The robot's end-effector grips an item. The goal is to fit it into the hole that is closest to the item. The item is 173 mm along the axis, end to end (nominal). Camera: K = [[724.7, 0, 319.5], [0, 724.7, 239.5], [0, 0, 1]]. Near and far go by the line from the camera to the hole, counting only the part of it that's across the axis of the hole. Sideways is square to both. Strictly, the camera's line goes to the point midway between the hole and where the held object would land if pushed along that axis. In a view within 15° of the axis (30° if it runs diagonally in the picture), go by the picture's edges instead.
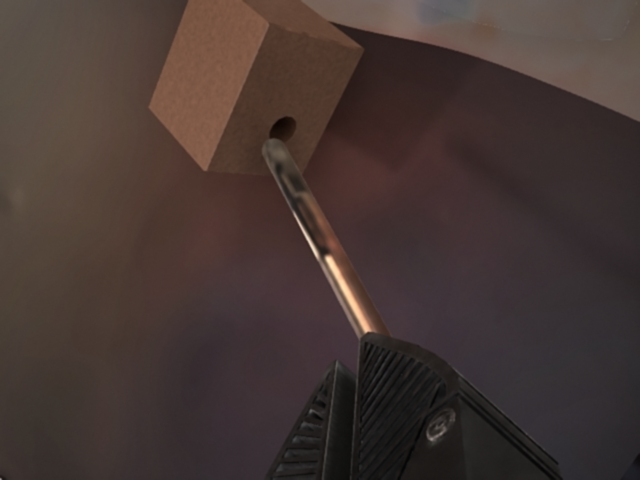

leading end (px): (270, 144)
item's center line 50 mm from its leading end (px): (330, 254)
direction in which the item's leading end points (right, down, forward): [-0.37, -0.69, 0.62]
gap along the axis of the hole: 9.3 mm
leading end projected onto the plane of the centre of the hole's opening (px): (255, 129)
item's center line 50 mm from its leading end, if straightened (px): (365, 239)
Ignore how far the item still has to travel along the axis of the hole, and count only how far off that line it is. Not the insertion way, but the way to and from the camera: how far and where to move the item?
9.8 mm farther from the camera
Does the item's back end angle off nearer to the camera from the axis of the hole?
yes
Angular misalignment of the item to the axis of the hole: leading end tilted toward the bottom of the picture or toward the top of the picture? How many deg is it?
up, 11.3°
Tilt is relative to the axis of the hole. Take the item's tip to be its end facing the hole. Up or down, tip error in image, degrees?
Up 11.3°
